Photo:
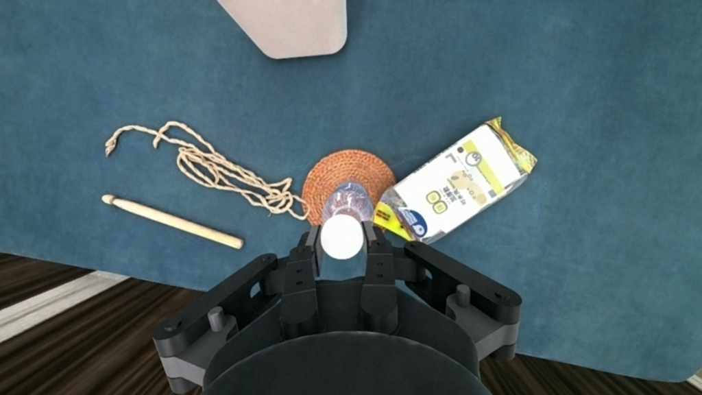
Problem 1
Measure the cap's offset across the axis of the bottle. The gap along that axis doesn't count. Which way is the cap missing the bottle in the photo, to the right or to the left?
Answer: It's missing it to the left.
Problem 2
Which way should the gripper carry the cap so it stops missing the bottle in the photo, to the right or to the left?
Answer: It should carry it to the right.
